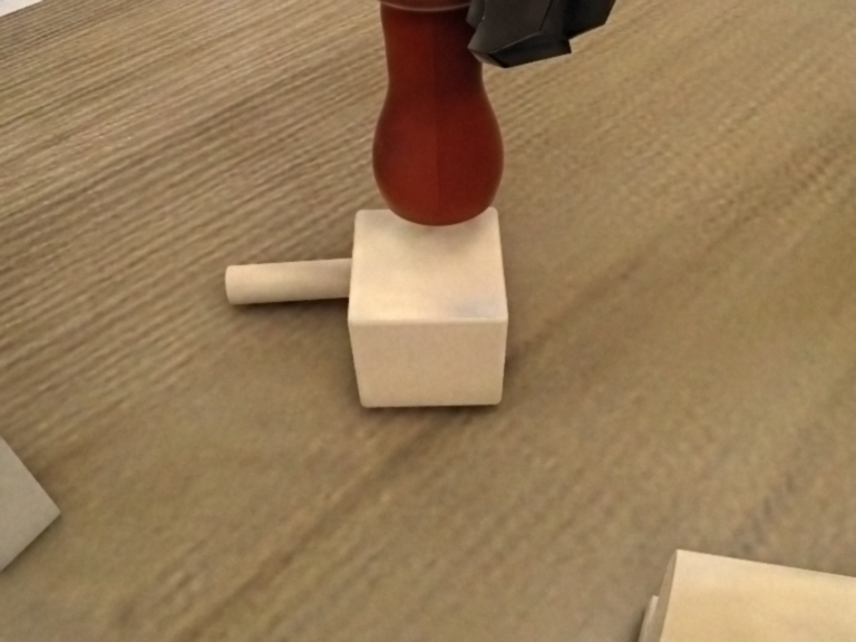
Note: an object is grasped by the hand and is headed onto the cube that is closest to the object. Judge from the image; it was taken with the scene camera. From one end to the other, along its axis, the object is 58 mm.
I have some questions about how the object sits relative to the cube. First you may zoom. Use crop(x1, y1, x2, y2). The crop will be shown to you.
crop(180, 0, 650, 470)
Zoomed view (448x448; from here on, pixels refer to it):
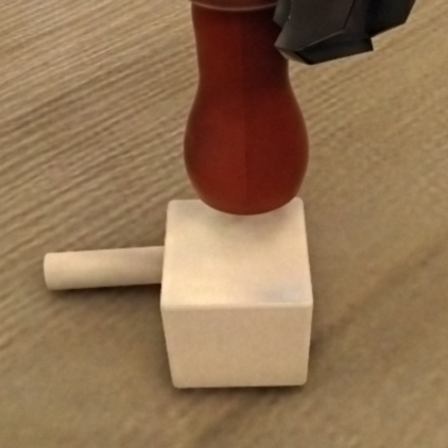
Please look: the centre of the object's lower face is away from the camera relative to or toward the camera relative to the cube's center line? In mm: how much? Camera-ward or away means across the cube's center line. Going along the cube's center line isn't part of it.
Away, 11.8 mm
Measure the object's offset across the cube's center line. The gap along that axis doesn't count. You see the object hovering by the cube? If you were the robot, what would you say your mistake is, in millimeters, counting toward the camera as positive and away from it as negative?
-11.8 mm
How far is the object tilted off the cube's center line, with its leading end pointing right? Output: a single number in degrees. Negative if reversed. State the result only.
0.8
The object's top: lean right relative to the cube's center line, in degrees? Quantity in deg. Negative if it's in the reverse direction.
-0.8
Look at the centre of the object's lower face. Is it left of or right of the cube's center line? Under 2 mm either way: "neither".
Right
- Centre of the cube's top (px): (235, 244)
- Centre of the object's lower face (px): (247, 180)
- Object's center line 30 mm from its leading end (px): (242, 43)
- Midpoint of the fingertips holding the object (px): (224, 26)
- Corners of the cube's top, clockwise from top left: (167, 197), (302, 193), (314, 298), (159, 302)
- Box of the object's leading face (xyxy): [191, 145, 303, 218]
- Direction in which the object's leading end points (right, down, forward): [0.04, 0.66, 0.75]
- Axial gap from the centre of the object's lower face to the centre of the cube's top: 6.6 mm
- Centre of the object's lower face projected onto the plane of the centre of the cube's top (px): (247, 205)
